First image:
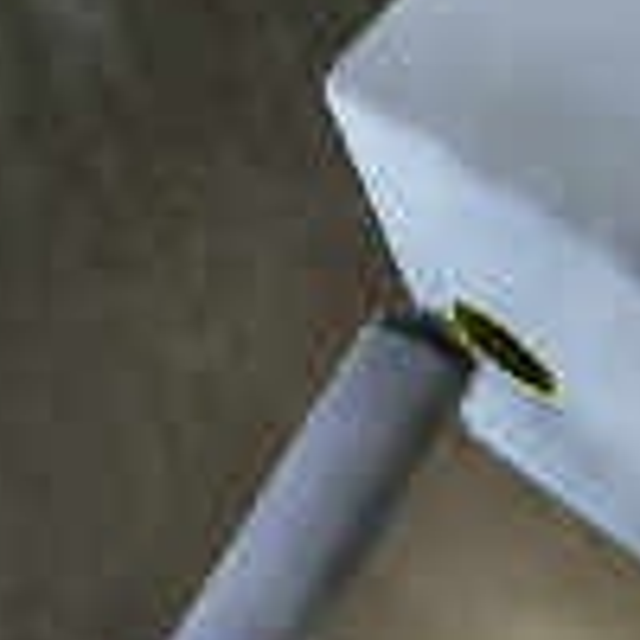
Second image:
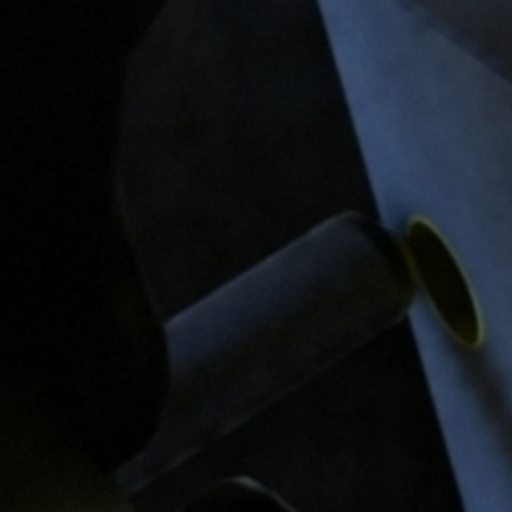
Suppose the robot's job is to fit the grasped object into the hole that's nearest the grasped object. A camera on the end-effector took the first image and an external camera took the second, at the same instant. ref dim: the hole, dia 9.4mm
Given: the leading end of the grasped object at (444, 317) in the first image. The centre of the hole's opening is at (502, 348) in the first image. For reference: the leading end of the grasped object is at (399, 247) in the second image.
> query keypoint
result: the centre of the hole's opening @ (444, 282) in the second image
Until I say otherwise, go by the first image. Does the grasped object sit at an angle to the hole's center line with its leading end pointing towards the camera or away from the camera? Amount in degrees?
Away, 5°
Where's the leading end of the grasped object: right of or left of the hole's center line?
Left
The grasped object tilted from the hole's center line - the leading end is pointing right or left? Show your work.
Leading end at (444, 317)
10 mm back along its center line: (369, 439)
If it were straight, that would be at (344, 424)
The difference has a component of 28.6 px right
At about 14.6 px/mm, that's 28.6 / 14.6 = 2.0 mm
Its rear end leans asin(2.0 / 10) = 12° that way, so its leading end points left
Final answer: Left
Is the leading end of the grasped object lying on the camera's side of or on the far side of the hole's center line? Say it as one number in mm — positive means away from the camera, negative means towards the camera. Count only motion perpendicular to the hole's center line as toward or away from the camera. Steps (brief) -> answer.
The first image: leading end at (444, 317), hole at (502, 348)
The second image: leading end at (399, 247), hole at (444, 282)
Let g be the gap along the axis, d the offset away from the first image's camera, and s the offset to the right in the first image
s ≈ -4.3 mm
In the first image it looks 1.0 mm out along the axis: 0.97 g + 0.24 d = 1.0
In the second image it looks -3.5 mm across the axis (down is positive): 0.57 d + 0.82 s = -3.5
Solving: g = 1.0 mm, d = 0.0 mm
Final answer: 0.0
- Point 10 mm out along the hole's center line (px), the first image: (401, 455)
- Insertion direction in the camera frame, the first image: [0.68, -0.73, -0.05]
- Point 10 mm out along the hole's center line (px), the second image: (318, 343)
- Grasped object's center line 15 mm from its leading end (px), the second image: (234, 353)
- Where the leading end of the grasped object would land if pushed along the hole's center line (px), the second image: (412, 241)
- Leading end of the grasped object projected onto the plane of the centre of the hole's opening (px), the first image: (454, 306)
